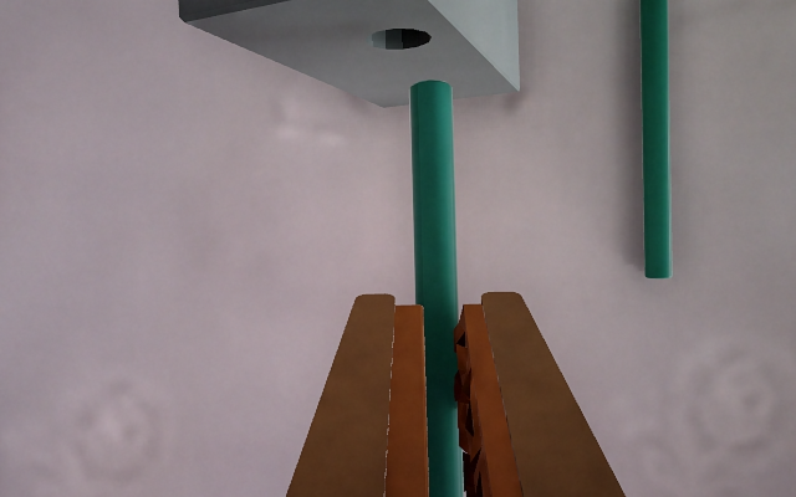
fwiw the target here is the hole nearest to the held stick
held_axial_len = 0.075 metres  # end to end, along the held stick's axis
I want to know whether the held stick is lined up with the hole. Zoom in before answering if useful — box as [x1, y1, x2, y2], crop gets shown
[270, 0, 710, 440]
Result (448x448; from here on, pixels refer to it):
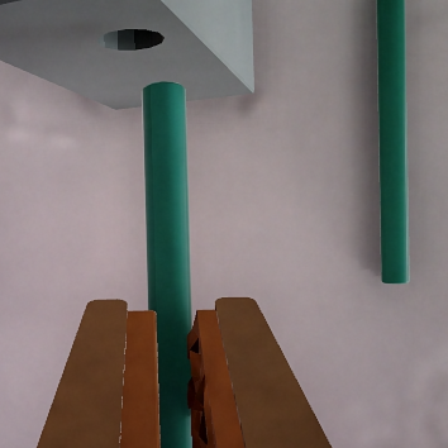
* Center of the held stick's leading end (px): x=163, y=86
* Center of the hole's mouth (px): x=130, y=40
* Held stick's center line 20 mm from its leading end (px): x=168, y=261
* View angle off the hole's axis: 73°
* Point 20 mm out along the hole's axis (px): x=136, y=197
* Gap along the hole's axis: 8 mm
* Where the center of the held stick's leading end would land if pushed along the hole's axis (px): x=160, y=16
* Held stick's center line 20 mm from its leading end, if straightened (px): x=169, y=261
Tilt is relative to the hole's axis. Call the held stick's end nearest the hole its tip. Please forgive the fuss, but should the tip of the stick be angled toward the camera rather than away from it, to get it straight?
Yes
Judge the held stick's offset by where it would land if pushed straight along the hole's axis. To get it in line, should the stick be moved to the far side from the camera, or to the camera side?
To the far side from the camera, 8 mm.
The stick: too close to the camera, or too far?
Too close
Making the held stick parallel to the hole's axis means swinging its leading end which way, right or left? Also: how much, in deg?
0°
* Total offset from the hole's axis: 9 mm
